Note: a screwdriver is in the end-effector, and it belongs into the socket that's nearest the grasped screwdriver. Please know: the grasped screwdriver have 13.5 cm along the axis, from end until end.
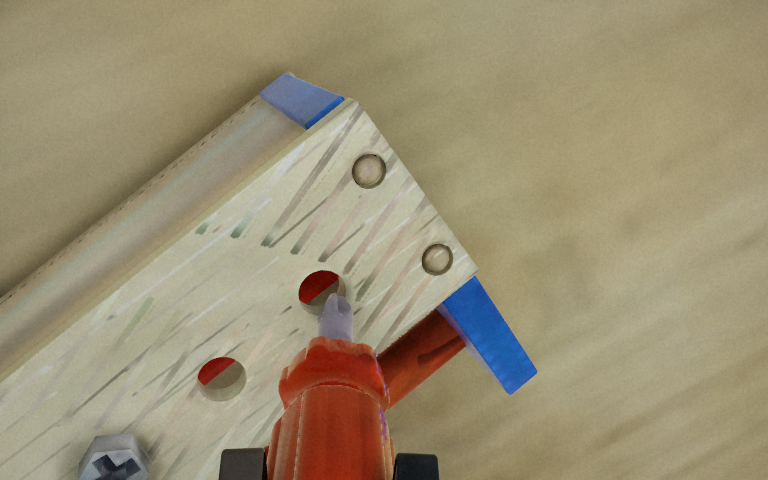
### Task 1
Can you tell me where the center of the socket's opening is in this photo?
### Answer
[322, 293]

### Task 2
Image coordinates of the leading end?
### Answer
[335, 300]

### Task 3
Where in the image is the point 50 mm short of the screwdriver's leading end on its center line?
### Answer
[335, 373]

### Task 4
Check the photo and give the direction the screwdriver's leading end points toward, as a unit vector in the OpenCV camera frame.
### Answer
[-0.05, -0.28, 0.96]

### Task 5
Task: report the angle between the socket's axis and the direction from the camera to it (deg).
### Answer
23°

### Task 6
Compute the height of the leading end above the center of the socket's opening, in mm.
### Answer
8.7 mm

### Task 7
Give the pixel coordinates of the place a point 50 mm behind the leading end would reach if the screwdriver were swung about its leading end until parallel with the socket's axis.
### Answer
[382, 366]

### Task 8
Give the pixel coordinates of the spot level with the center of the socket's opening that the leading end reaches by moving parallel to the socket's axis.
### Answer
[329, 291]

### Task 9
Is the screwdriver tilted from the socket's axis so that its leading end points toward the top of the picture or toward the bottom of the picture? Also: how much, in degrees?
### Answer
Up, 1°

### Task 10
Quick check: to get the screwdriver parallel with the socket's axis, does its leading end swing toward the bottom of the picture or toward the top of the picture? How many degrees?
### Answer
Down, 1°

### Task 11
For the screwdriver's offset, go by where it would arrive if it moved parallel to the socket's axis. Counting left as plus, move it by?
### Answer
2.2 mm
